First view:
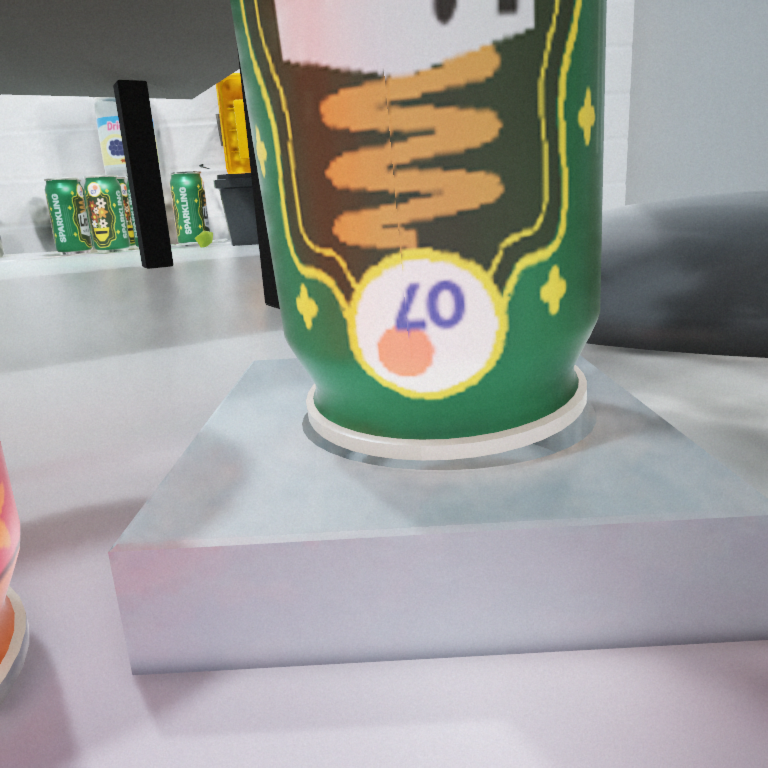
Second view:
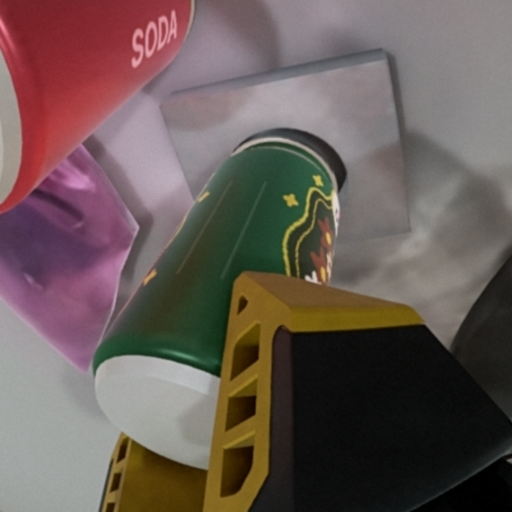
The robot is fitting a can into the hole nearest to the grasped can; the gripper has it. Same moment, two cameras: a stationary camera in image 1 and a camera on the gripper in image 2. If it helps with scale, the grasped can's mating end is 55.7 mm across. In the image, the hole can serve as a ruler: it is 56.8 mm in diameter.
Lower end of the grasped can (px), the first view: (443, 396)
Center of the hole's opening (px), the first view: (445, 411)
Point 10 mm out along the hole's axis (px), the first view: (444, 362)
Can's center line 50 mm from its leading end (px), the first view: (423, 118)
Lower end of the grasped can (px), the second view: (279, 188)
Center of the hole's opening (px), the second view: (285, 184)
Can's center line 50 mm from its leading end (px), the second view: (252, 258)
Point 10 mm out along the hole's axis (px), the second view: (283, 196)
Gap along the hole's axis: 3.9 mm
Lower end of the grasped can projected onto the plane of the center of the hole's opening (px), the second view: (280, 184)
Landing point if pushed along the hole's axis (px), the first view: (444, 415)
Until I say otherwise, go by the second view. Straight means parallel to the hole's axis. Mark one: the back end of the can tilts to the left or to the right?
left
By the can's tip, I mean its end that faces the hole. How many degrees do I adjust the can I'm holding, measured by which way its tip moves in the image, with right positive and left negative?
-5°
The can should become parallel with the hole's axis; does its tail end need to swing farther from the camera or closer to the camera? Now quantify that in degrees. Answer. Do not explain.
Farther, 1°
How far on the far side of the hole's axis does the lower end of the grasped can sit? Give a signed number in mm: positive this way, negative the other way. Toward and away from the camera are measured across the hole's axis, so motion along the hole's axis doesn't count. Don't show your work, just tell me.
0.5
